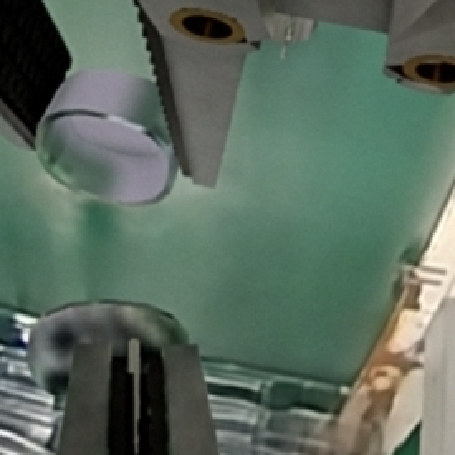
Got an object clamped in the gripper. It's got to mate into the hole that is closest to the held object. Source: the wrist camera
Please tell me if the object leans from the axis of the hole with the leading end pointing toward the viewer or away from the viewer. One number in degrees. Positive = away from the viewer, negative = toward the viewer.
23
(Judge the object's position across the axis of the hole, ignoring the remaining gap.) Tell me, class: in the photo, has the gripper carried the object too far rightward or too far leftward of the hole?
It has carried it too far rightward.
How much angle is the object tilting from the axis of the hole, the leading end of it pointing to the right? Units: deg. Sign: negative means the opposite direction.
-10
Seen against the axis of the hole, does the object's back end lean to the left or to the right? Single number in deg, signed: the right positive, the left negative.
10
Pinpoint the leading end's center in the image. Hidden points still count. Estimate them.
(108, 354)
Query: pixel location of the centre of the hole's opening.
(104, 159)
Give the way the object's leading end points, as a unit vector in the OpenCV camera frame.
[0.00, -0.38, 0.93]
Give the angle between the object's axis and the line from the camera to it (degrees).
41°
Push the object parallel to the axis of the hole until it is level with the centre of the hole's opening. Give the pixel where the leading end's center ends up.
(170, 173)
